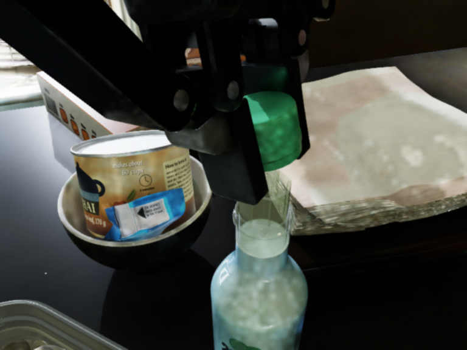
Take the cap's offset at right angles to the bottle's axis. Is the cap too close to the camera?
Yes.
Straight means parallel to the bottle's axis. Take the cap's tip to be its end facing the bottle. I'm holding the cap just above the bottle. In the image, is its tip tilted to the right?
Yes
